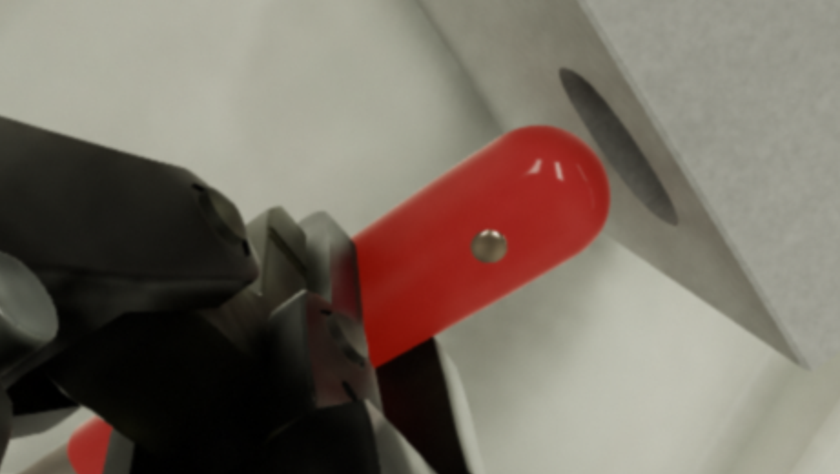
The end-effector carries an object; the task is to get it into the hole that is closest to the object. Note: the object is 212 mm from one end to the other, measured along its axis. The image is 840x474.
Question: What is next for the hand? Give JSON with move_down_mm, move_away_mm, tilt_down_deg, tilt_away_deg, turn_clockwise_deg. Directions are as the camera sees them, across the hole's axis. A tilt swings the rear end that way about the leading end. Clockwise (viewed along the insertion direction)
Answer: {"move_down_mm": 0.2, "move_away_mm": -0.4, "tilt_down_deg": 5, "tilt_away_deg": -16, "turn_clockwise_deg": 0}
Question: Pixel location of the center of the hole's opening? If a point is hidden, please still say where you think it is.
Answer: [617, 147]
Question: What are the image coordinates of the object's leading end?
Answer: [599, 158]
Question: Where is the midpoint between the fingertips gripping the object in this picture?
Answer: [323, 331]
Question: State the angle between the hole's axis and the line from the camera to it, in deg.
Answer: 78.2°
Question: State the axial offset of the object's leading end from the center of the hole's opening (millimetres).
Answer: 2.6 mm
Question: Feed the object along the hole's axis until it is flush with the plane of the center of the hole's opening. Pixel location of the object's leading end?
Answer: [616, 146]
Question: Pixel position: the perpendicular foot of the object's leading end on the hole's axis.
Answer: [600, 159]
